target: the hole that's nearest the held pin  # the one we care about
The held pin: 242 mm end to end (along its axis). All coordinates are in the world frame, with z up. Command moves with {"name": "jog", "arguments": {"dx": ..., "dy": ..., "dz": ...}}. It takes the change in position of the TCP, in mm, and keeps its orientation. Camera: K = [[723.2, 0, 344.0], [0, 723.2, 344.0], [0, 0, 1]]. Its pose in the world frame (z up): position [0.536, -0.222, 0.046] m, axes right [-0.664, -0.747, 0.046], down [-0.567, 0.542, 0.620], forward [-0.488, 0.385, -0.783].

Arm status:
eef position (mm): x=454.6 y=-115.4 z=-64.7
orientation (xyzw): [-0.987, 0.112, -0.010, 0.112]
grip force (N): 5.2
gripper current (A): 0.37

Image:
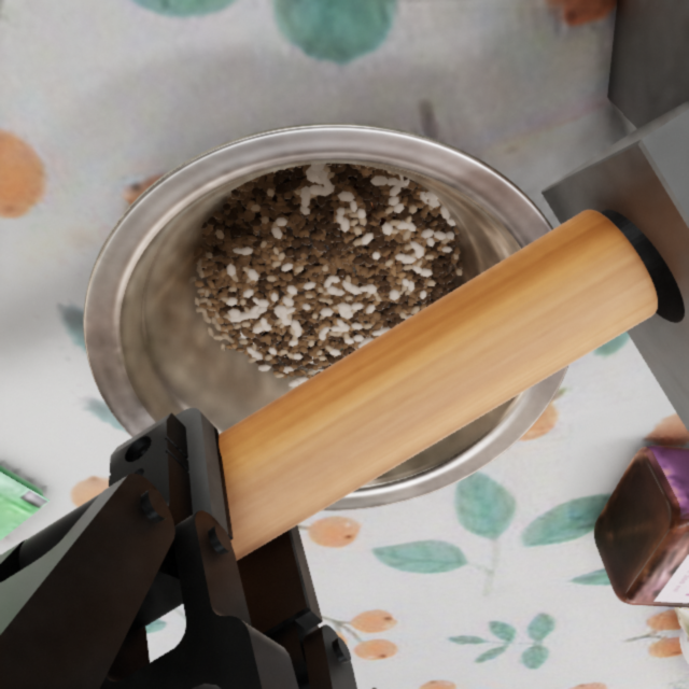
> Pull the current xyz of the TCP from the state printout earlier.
x=454.6 y=-115.4 z=-64.7
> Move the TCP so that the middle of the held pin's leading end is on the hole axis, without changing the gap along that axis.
{"name": "jog", "arguments": {"dx": -1.5, "dy": -0.4, "dz": 3.0}}
